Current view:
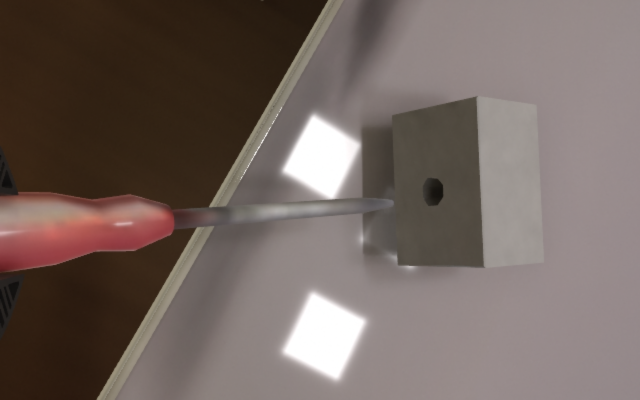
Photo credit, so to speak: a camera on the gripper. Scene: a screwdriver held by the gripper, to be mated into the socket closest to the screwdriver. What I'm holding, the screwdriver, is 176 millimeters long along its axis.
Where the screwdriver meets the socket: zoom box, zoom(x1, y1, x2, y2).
zoom(330, 170, 480, 320)
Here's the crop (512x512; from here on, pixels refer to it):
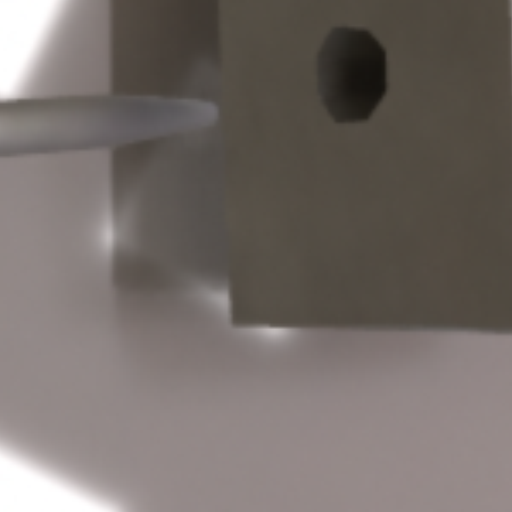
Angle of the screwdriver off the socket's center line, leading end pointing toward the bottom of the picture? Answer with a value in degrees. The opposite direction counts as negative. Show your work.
Leading end at (211, 112)
20 mm back along its center line: (82, 122)
If it were straight, that would be at (80, 112)
The difference has a component of 10.0 px toward the bottom of the picture
At about 9.13 px/mm, that's 10.0 / 9.13 = 1.1 mm
Its back end leans asin(1.1 / 20) = 3° that way, so its leading end points toward the top of the picture
=> -3
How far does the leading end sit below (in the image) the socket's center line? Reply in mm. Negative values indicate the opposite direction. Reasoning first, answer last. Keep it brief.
Leading end at (211, 112), socket at (349, 74)
Gap along the axis ≈ 25.0 mm
Pushed straight in, it lands at (360, 112)
Its miss has a component of 38.9 px toward the bottom of the picture
Scale that way ≈ 8.21 px/mm
Offset = 38.9 / 8.21 = 4.7 mm
=> +4.7
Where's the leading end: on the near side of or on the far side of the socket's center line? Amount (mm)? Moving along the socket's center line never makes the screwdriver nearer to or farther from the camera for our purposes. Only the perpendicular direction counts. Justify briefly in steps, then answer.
Leading end at (211, 112), socket at (349, 74)
Gap along the axis ≈ 25.0 mm
Pushed straight in, it lands at (360, 112)
Its miss has a component of 11.6 px to the near side
Scale that way ≈ 6.15 px/mm
Offset = 11.6 / 6.15 = 1.9 mm
=> near side, 1.9 mm
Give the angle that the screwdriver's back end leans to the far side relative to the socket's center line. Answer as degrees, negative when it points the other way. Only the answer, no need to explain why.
-1
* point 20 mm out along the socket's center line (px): (231, 72)
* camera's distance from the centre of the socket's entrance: 28.8 cm
